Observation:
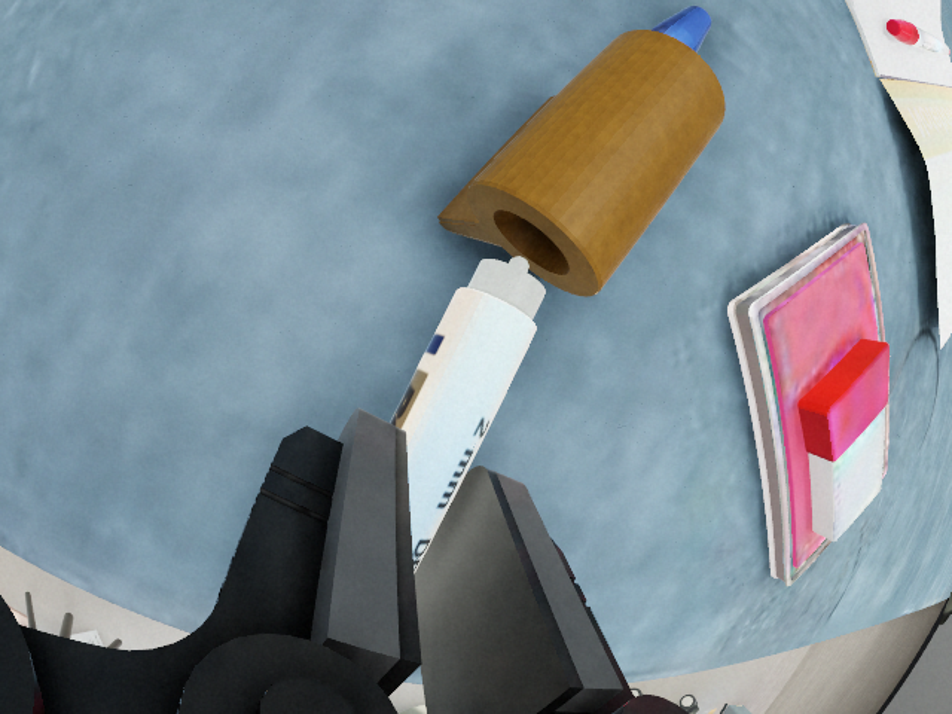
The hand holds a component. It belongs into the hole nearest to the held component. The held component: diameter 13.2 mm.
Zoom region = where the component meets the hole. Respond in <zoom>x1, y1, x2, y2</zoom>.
<zoom>200, 30, 680, 510</zoom>
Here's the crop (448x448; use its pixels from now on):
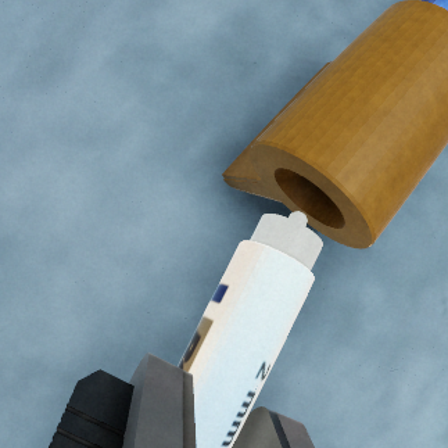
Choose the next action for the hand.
Tilt the component's rear end 12 degrees left and 4 degrees farther from the camera, pivoting on its leading end. Then slide it straight in.
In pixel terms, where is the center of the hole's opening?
[308, 199]
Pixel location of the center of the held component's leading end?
[301, 212]
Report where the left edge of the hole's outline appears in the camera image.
[274, 171]
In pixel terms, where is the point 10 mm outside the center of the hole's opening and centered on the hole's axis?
[271, 244]
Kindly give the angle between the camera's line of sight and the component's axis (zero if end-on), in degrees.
71
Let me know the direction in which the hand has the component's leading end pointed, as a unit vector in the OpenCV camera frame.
[0.44, -0.89, 0.10]
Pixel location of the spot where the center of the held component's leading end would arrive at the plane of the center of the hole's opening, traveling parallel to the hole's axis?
[311, 201]
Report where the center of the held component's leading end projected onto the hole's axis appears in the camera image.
[299, 210]
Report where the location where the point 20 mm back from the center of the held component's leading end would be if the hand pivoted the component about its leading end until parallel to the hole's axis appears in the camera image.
[223, 307]
